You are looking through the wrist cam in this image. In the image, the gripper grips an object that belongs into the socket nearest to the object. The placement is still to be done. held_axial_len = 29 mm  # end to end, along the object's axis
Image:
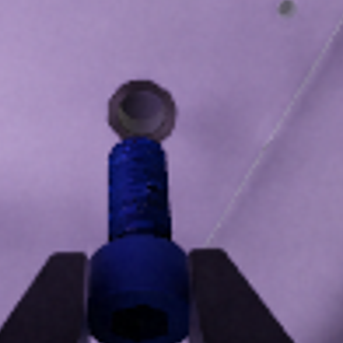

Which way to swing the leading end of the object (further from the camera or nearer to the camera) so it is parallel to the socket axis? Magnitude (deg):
further, 21.2°
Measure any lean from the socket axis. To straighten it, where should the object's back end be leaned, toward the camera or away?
It should be leaned toward the camera.
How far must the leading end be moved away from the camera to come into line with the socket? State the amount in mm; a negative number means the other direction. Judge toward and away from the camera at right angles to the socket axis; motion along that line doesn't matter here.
+3.7
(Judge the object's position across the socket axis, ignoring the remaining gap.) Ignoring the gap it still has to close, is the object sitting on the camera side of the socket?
Yes
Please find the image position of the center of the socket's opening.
[142, 113]
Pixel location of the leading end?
[137, 155]
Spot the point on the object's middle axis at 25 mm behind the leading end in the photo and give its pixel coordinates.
[137, 299]
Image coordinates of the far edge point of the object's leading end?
[138, 176]
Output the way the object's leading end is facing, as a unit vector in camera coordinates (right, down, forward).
[-0.05, -0.67, 0.74]
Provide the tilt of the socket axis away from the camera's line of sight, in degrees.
18.1°
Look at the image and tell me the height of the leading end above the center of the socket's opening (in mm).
30.4 mm
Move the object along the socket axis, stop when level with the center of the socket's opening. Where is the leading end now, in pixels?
[136, 94]
